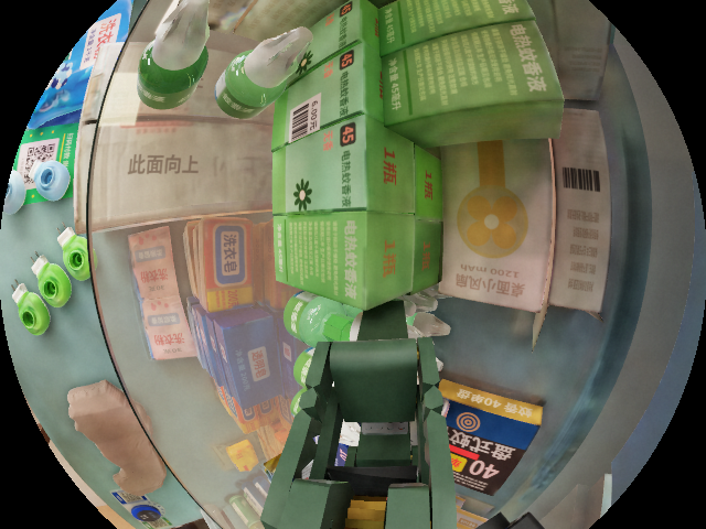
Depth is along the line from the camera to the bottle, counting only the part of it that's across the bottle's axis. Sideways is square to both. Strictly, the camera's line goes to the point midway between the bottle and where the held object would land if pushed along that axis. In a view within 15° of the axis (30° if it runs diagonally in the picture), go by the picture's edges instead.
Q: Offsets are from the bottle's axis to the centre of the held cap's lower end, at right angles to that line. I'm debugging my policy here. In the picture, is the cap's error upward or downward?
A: Upward

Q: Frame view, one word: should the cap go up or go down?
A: down

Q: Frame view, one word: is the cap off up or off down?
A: up

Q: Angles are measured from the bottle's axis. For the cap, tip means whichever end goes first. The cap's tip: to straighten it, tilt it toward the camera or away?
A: Away, by 9°.

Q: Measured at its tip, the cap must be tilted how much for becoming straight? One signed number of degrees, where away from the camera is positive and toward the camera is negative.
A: +9°

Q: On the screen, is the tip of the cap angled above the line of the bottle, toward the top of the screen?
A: No
